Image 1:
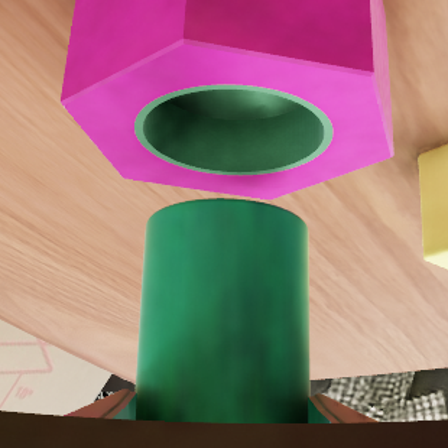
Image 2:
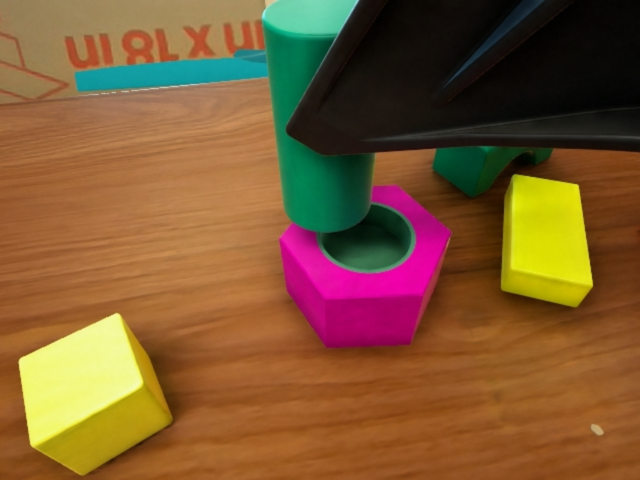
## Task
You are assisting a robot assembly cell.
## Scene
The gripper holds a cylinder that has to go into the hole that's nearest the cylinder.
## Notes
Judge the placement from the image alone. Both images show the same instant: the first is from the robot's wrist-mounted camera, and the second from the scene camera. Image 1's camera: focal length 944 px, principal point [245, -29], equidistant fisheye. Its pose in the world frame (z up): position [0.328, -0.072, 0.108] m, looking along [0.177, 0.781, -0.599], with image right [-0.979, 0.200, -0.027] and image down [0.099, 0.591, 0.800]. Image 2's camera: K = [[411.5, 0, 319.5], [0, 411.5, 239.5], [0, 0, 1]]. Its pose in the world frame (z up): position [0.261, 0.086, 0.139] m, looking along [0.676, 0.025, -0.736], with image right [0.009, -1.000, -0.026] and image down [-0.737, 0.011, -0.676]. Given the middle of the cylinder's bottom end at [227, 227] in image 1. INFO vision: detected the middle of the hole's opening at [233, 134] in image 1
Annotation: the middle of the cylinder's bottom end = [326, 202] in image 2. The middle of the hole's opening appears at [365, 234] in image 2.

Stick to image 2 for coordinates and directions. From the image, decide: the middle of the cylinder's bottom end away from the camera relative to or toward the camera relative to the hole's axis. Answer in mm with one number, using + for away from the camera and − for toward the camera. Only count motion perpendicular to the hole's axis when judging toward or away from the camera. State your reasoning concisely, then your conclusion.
Image 2: leading end at [326, 202], hole at [365, 234]
Image 1: leading end at [227, 227], hole at [233, 134]
Let g be the gap along the axis, d the offset away from image 2's camera, and s the offset to the right in image 2
s ≈ -13.8 mm
In image 2 it looks 9.8 mm out along the axis: 0.69 g + 0.72 d + 0.05 s = 9.8
In image 1 it looks -0.5 mm across the axis (right is positive): -0.99 d - 0.17 s = -0.5
Solving: g = 12.2 mm, d = 2.9 mm
Answer: 2.9

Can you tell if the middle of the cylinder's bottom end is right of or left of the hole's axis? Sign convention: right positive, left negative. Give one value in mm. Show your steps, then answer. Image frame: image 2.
Leading end at [326, 202], hole at [365, 234]
Gap along the axis ≈ 12.2 mm
Pushed straight in, it lands at [327, 227]
Its miss has a component of 38.4 px left
Scale that way ≈ 2.78 px/mm
Offset = 38.4 / 2.78 = 13.8 mm
Answer: -13.8

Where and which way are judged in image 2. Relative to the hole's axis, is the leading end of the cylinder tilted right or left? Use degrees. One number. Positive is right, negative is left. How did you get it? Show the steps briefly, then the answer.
Leading end at [326, 202]
50 mm back along its center line: [322, 55]
If it were straight, that would be at [324, 54]
The difference has a component of 1.7 px left
At about 3.96 px/mm, that's 1.7 / 3.96 = 0.4 mm
Its tail end leans asin(0.4 / 50) = 0° that way
Answer: 0
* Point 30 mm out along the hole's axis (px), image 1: [227, 296]
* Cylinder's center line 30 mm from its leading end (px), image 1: [222, 386]
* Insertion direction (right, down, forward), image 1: [0.03, -0.80, 0.60]
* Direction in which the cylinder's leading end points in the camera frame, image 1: [0.02, -0.81, 0.59]
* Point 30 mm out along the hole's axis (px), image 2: [371, 166]
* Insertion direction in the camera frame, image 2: [0.03, 0.68, 0.74]
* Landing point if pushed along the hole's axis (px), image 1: [229, 167]
